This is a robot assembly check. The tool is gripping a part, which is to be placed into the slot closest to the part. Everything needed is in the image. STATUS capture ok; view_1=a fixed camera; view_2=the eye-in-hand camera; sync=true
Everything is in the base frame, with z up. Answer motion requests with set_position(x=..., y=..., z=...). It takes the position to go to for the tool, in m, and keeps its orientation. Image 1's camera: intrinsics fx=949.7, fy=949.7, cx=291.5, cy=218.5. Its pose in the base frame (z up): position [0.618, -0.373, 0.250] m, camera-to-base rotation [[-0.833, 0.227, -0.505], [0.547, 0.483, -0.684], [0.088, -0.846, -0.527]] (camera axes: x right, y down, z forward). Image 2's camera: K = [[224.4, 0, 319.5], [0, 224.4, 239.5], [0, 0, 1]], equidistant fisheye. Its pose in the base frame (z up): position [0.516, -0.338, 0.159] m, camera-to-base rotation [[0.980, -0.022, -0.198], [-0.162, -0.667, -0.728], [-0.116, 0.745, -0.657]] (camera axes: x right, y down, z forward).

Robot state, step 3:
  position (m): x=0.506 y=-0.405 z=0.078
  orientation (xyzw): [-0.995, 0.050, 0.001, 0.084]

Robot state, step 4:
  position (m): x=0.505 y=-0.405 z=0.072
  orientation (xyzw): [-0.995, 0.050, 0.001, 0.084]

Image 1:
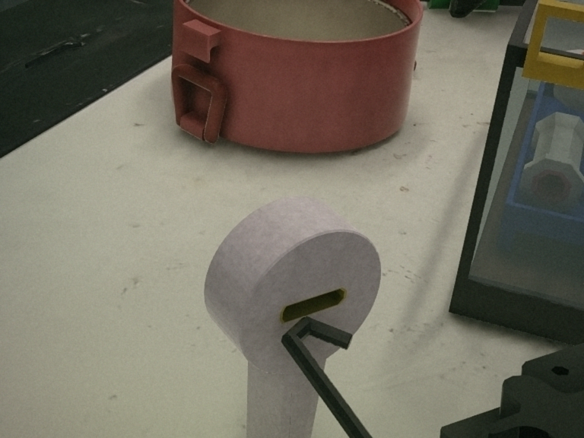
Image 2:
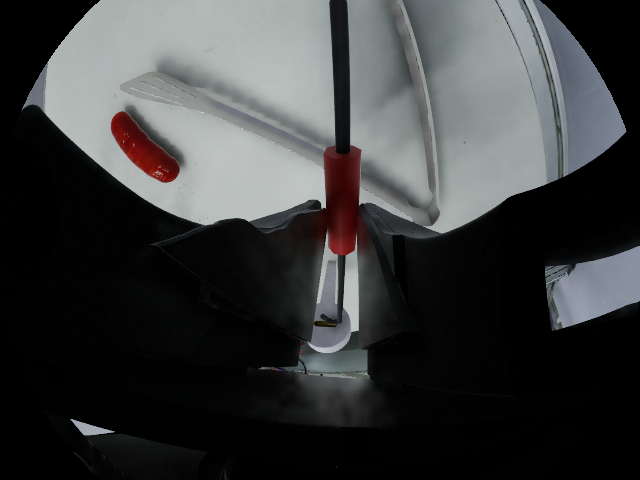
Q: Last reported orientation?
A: [-0.995, 0.050, 0.001, 0.084]
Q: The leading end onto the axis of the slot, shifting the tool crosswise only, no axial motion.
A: set_position(x=0.498, y=-0.405, z=0.072)
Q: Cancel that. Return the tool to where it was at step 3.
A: set_position(x=0.506, y=-0.405, z=0.078)
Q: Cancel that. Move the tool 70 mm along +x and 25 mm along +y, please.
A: set_position(x=0.575, y=-0.380, z=0.072)
